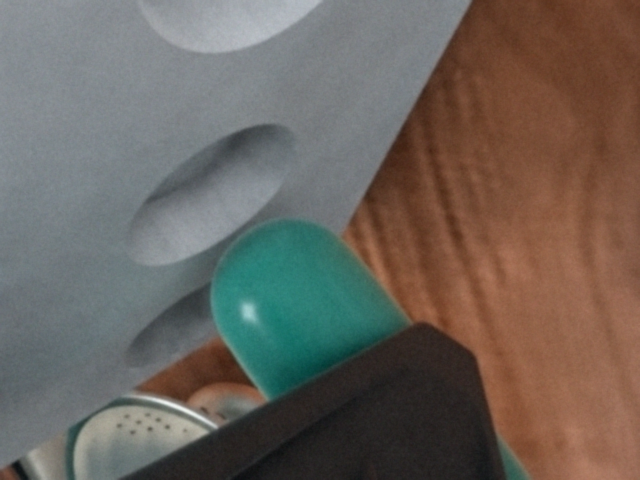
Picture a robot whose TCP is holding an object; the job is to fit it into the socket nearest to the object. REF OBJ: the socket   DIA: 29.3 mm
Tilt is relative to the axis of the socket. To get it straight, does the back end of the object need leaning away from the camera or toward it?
Toward the camera

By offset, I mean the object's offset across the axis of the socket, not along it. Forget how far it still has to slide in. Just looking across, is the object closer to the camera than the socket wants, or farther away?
farther away
